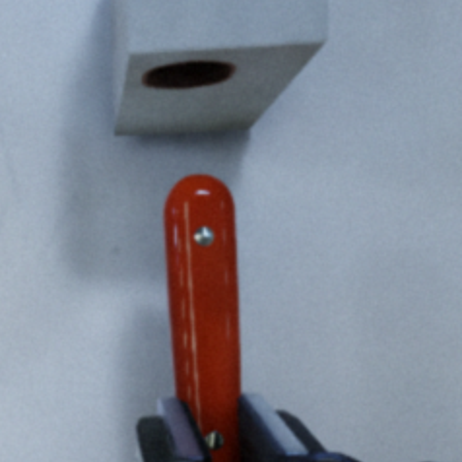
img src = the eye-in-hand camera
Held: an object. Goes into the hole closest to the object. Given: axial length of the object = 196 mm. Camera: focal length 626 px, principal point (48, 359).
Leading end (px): (196, 174)
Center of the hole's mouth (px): (188, 75)
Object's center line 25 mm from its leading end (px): (201, 273)
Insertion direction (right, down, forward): [-0.04, -1.00, -0.06]
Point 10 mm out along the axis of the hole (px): (189, 117)
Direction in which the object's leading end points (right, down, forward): [-0.05, -1.00, -0.01]
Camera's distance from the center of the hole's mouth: 17.0 cm
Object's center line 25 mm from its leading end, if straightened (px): (198, 273)
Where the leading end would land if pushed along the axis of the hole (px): (194, 84)
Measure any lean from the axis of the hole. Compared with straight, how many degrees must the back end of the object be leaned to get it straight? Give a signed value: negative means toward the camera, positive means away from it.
+2°
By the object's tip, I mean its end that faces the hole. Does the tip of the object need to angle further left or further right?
Further right
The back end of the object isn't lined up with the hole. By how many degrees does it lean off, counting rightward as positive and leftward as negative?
+2°
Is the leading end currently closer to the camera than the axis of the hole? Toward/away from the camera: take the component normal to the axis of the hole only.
No
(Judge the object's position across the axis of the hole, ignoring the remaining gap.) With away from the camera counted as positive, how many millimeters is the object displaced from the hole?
6.3 mm
